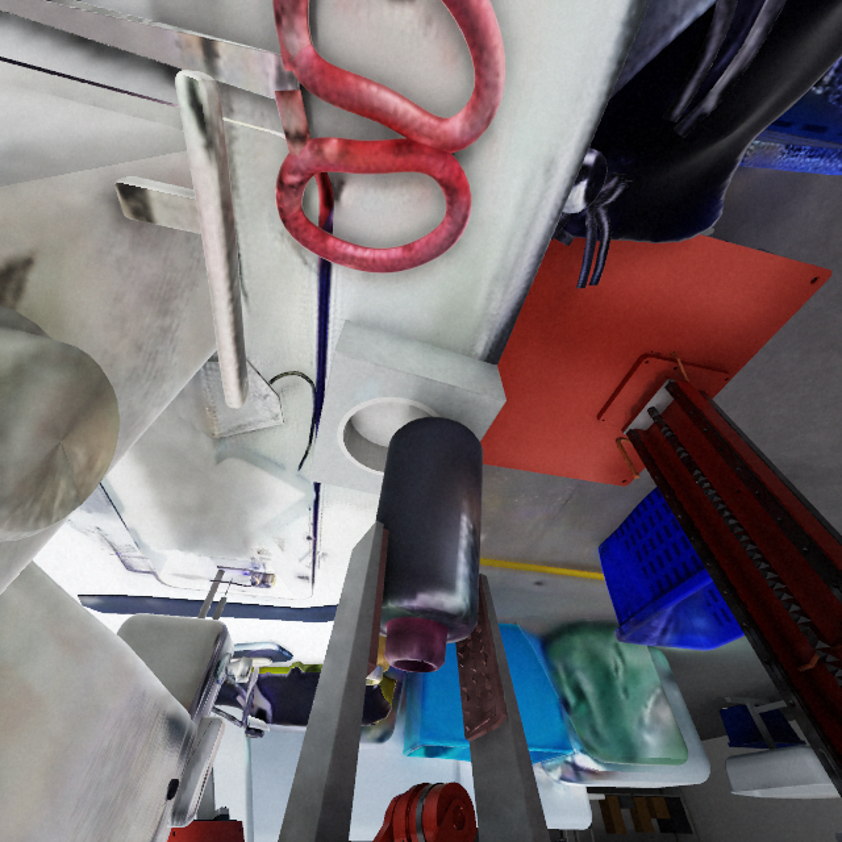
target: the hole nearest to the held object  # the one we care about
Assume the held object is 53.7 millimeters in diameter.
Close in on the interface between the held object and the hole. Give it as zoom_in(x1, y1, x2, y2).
zoom_in(180, 330, 620, 770)
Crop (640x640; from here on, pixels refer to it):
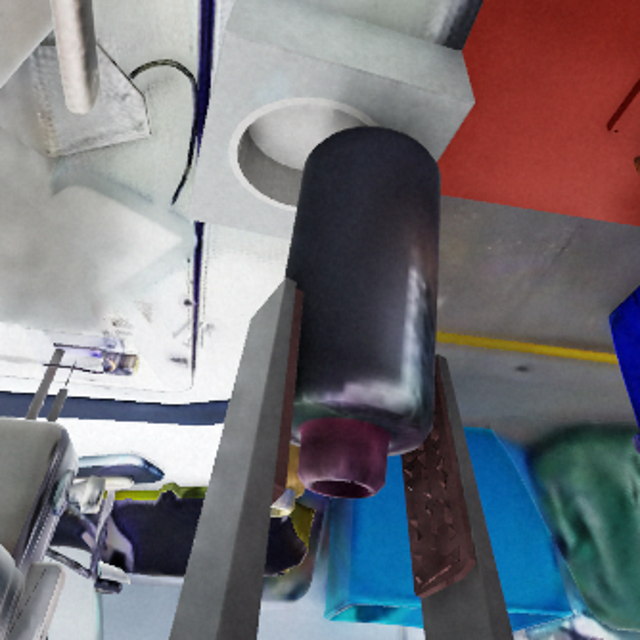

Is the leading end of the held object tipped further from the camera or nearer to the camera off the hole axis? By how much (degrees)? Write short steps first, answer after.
If it were straight, the held object would be seen about 46° from end-on
It's seen about 47° from end-on
Its tail end leans 47 - 46 = 1° further from the camera, so its leading end points nearer to the camera
Answer: Nearer, 1°

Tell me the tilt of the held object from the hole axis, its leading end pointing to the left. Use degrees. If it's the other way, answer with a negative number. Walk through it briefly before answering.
Leading end at [372, 172]
50 mm back along its center line: [361, 283]
If it were straight, that would be at [375, 283]
The difference has a component of 13.3 px to the left
At about 3.06 px/mm, that's 13.3 / 3.06 = 4.3 mm
Its tail end leans asin(4.3 / 50) = 5° that way, so its leading end points to the right
Answer: -5

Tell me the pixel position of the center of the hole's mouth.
[311, 161]

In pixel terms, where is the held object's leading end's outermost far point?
[368, 213]

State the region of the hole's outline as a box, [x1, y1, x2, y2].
[236, 104, 384, 209]

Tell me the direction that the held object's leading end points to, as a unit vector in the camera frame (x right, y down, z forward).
[0.10, -0.67, 0.74]

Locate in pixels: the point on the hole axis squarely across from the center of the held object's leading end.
[310, 171]
